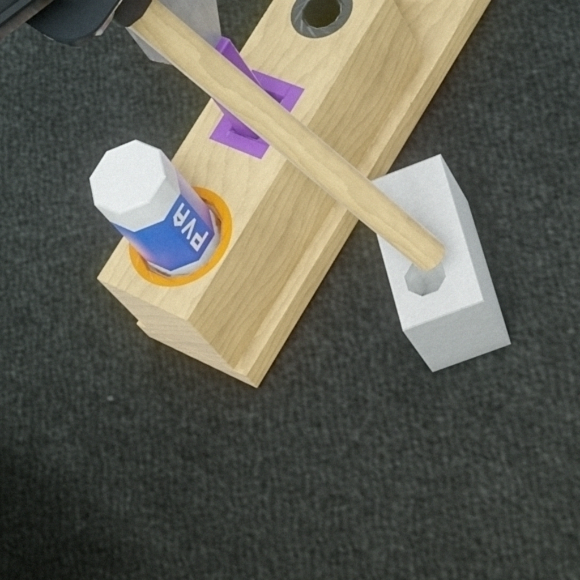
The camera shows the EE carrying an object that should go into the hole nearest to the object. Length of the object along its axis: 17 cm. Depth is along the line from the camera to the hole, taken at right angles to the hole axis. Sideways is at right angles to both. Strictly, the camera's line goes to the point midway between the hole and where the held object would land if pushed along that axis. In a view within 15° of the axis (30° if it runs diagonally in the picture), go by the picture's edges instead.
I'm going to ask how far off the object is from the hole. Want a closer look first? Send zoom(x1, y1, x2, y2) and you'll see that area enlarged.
zoom(330, 160, 520, 350)
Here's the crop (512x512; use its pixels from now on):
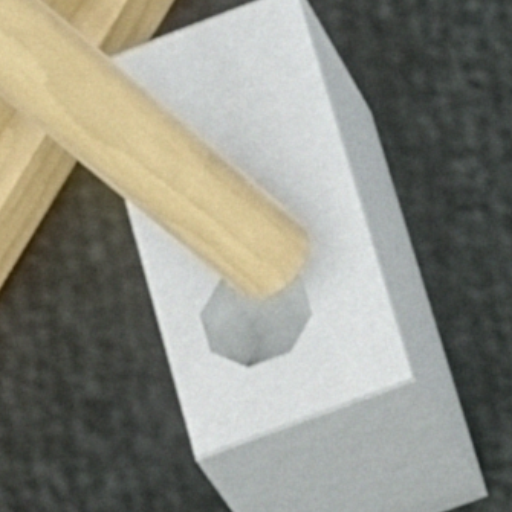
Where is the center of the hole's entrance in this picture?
(255, 314)
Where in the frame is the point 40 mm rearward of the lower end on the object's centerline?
(48, 71)
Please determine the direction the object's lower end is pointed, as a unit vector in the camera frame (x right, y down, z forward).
[0.67, 0.52, 0.53]
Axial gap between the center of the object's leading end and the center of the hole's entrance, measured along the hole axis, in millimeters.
8 mm
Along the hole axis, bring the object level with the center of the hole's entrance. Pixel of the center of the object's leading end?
(297, 294)
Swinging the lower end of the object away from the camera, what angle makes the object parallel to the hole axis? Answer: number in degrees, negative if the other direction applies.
+23
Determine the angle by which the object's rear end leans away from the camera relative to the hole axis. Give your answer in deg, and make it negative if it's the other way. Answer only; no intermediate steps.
+23
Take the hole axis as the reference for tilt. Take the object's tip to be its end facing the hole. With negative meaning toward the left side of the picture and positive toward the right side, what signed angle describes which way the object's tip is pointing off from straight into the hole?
+14°
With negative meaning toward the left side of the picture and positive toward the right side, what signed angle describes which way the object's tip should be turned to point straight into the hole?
-14°
